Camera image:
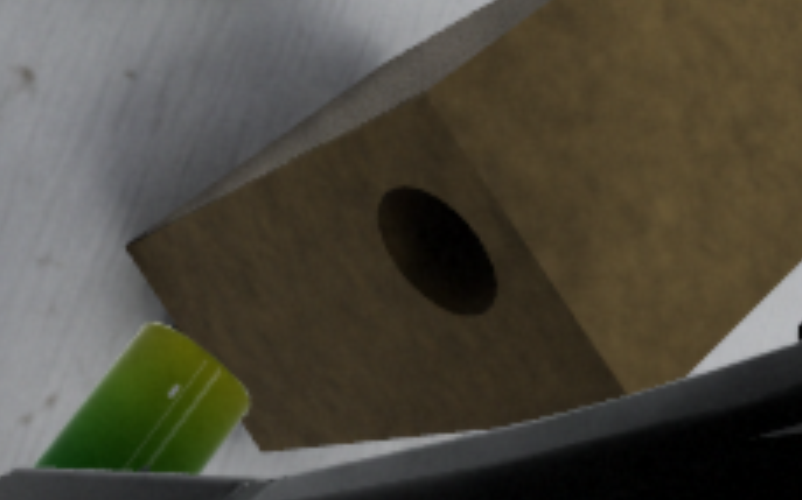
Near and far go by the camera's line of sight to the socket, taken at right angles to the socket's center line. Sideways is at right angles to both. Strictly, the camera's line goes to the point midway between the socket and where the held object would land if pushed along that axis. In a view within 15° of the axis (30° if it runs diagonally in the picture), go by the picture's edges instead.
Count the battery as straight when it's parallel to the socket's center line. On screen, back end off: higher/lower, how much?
Lower, 14°

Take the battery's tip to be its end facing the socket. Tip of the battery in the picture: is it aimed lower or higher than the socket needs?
higher

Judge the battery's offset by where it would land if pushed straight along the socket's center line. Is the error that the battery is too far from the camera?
No

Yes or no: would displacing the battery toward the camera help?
No

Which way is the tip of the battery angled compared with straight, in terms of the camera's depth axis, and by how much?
Toward the camera, 12°

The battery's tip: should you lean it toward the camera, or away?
away

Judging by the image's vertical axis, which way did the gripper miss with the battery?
Up
